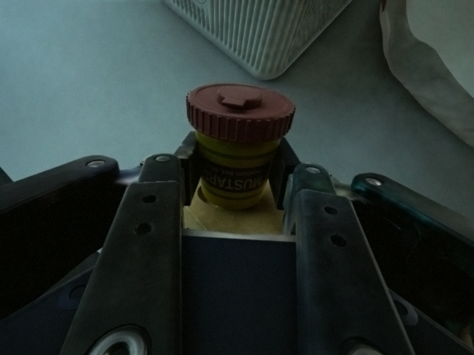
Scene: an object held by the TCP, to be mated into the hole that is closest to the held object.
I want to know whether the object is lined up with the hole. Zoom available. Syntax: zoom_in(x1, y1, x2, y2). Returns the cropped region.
zoom_in(130, 40, 370, 280)
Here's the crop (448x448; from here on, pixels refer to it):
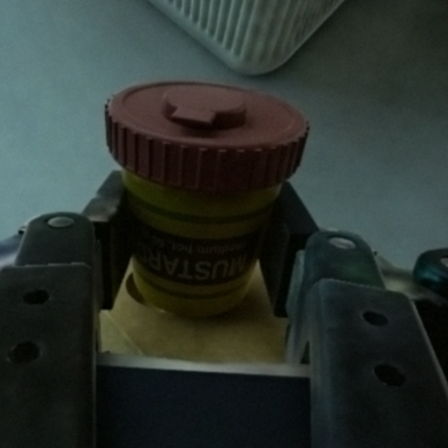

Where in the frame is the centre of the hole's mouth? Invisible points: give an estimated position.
(185, 283)

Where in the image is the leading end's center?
(191, 276)

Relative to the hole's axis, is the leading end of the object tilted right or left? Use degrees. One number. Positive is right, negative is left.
-1

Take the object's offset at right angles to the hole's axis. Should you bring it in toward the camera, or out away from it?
Out away from it

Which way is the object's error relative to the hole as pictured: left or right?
Right

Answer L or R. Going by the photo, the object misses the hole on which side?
R

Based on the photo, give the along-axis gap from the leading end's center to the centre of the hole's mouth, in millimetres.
6.3 mm

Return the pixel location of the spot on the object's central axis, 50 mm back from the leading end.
(206, 124)

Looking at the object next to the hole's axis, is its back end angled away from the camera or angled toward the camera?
toward

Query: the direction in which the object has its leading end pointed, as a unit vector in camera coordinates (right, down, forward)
[-0.09, 0.78, 0.62]

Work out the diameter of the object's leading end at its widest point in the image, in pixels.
116 px

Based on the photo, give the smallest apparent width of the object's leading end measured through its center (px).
76 px

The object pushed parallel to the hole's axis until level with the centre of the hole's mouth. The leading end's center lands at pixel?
(190, 292)

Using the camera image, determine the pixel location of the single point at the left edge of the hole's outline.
(126, 279)

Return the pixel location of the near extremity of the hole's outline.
(182, 315)
